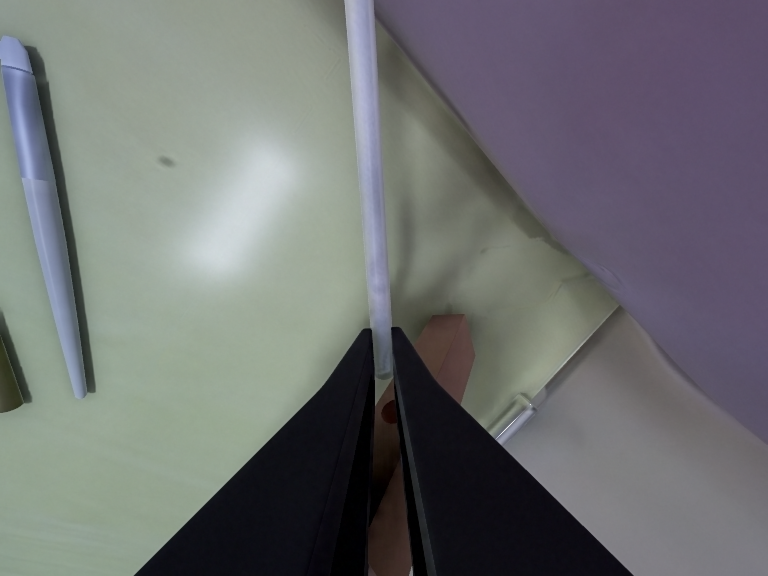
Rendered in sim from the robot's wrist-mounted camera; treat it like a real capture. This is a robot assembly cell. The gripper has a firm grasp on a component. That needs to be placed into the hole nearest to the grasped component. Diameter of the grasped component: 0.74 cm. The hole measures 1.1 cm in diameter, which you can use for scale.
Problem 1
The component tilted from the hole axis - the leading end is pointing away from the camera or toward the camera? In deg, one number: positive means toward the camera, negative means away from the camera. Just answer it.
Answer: 1
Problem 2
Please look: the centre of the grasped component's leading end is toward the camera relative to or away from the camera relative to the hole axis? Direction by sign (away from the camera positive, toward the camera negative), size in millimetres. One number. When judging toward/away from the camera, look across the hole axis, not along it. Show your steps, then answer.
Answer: Leading end at x=384, y=376, hole at x=395, y=410
Gap along the axis ≈ 13.0 mm
Pushed straight in, it lands at x=395, y=402
Its miss has a component of 7.0 px away from the camera
Scale that way ≈ 2.0 px/mm
Offset = 7.0 / 2.0 = 3.5 mm
Answer: 3.5
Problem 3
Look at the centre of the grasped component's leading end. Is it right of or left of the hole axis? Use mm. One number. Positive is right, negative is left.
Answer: 1.1
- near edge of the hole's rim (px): x=399, y=422
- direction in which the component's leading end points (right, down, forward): [0.06, 0.97, 0.25]
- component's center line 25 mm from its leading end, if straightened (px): x=360, y=317
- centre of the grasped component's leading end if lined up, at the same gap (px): x=384, y=383
